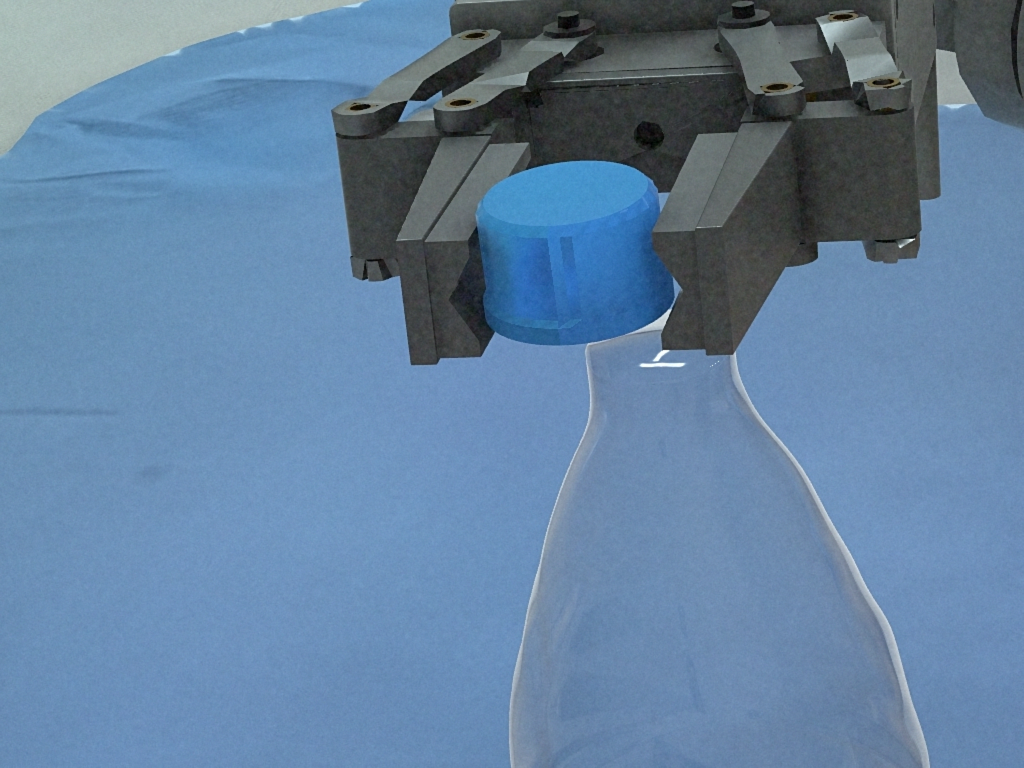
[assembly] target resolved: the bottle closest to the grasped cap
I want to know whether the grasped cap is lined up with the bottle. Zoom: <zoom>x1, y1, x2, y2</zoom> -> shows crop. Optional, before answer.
<zoom>370, 80, 820, 530</zoom>
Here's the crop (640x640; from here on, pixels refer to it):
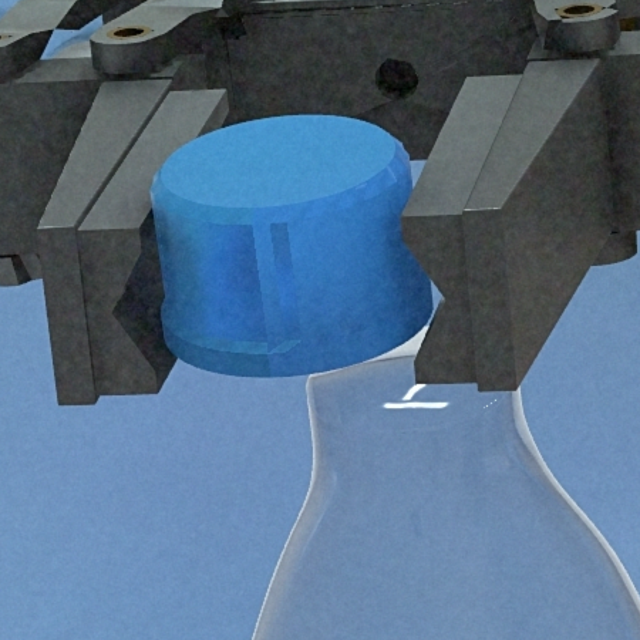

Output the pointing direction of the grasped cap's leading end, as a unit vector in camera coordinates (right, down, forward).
[0.13, 0.90, 0.42]

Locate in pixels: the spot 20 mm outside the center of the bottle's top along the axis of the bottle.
x=392, y=229

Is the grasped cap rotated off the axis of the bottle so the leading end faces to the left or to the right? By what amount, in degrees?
left, 1°

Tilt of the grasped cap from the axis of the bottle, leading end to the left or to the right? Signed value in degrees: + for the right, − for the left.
-1

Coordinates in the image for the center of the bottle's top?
x=411, y=376

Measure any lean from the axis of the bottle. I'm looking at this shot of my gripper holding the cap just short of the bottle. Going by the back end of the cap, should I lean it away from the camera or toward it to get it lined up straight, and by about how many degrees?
Toward the camera, 3°

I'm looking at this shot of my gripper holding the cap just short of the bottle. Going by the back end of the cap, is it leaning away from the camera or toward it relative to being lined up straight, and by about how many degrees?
Away from the camera, 3°

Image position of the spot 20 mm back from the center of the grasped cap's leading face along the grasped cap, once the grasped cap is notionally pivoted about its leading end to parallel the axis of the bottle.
x=277, y=170

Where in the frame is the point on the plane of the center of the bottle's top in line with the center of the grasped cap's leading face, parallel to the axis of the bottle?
x=310, y=400

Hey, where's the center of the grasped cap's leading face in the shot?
x=298, y=319

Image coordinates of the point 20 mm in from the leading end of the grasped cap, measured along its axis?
x=278, y=166

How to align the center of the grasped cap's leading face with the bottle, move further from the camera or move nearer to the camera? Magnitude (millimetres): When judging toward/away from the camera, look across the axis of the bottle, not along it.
further, 3 mm

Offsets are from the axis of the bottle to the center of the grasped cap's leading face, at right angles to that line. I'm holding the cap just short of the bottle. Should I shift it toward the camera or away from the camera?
I should shift it away from the camera.

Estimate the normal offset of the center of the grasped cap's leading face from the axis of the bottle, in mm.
13 mm
